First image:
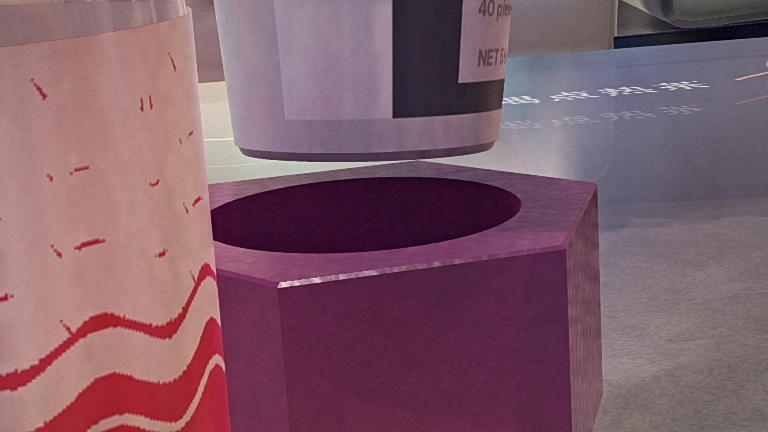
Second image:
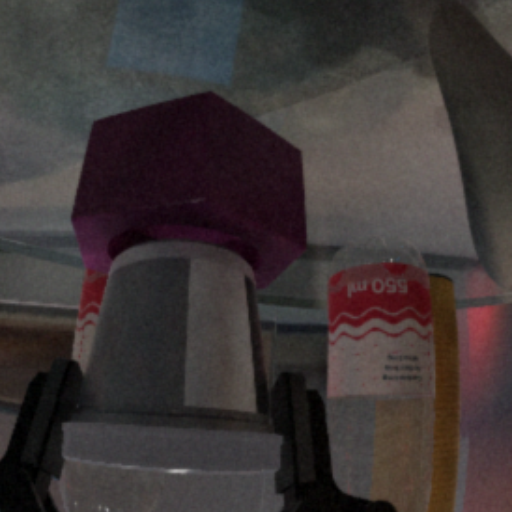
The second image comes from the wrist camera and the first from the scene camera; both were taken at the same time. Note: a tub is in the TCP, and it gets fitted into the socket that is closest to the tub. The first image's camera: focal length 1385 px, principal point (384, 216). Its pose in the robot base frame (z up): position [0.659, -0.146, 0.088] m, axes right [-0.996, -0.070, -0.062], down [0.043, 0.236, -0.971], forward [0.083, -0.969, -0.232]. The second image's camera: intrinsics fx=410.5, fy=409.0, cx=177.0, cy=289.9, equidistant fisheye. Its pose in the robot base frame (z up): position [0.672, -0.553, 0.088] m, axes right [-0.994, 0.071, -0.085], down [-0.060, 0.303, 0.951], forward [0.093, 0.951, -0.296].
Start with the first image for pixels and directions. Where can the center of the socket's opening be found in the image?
(360, 210)
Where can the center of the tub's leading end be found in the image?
(367, 149)
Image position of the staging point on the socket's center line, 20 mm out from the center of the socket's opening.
(353, 106)
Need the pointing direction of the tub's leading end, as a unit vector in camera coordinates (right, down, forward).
[0.02, 0.99, 0.14]
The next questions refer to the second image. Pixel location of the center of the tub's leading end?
(182, 272)
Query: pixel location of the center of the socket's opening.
(183, 259)
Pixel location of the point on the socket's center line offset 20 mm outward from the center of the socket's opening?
(179, 307)
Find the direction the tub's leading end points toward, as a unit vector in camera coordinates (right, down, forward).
[0.06, -0.92, 0.39]
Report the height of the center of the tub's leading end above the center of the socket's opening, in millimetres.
9.7
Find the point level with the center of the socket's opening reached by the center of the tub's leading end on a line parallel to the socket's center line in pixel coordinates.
(184, 248)
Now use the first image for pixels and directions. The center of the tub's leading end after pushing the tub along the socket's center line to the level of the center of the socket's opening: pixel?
(370, 197)
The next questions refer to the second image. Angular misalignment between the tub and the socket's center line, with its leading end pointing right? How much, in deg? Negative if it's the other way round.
-1
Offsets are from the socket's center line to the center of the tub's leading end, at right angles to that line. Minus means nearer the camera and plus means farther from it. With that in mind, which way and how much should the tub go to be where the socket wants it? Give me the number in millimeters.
+11.6 mm
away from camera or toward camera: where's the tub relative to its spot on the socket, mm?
toward camera, 11.6 mm
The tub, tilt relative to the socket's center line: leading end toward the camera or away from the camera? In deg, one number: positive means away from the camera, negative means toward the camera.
6
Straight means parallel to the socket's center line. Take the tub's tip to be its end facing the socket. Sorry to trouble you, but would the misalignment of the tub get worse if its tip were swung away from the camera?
Yes
